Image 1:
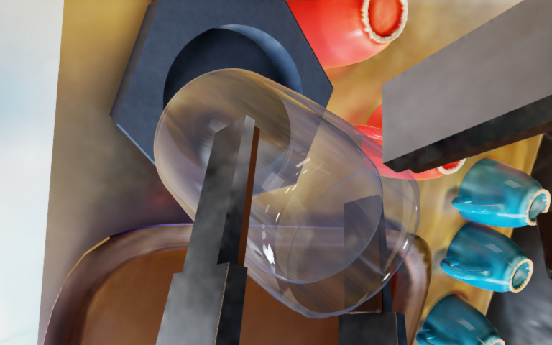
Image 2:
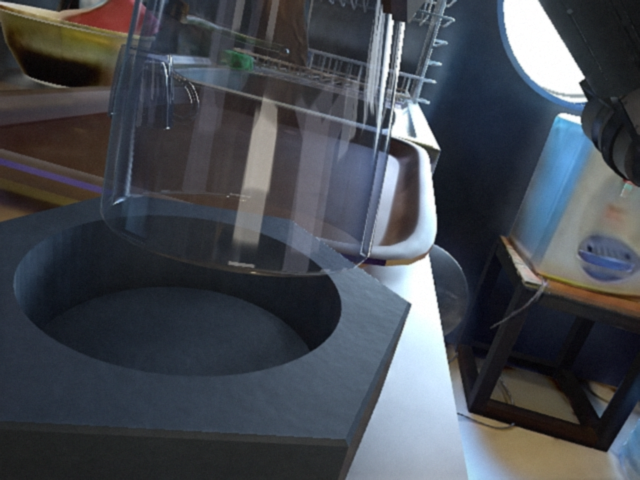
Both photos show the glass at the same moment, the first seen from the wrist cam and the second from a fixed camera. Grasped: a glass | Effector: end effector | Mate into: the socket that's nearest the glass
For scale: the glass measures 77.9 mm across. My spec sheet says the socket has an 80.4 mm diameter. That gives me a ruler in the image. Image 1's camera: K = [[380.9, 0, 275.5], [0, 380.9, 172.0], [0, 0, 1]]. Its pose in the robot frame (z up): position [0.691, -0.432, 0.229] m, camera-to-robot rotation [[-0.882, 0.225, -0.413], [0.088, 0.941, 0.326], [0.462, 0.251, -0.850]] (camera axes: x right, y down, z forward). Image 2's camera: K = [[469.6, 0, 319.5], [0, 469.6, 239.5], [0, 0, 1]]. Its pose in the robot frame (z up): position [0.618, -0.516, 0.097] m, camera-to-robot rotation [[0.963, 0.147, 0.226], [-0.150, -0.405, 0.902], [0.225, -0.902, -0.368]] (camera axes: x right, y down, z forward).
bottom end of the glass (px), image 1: (228, 143)
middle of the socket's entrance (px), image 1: (239, 104)
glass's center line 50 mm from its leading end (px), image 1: (273, 179)
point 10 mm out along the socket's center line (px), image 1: (246, 106)
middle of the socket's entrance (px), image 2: (194, 274)
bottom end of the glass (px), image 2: (242, 227)
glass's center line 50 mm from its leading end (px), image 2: (270, 52)
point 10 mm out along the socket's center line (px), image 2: (199, 240)
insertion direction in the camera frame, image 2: [-0.22, 0.90, 0.37]
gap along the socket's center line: 8 mm
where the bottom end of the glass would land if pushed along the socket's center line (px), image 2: (238, 251)
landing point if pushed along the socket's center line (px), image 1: (223, 141)

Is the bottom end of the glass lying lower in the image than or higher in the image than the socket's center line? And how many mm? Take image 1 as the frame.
lower, 22 mm

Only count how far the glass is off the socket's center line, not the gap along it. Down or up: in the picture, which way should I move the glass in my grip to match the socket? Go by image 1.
up

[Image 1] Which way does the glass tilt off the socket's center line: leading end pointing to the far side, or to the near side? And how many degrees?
near side, 3.8°

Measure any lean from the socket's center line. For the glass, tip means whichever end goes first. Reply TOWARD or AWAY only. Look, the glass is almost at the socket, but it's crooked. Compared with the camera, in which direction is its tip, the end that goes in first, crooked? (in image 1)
TOWARD

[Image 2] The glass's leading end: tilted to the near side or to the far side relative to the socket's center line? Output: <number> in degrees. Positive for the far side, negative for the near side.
-6.6
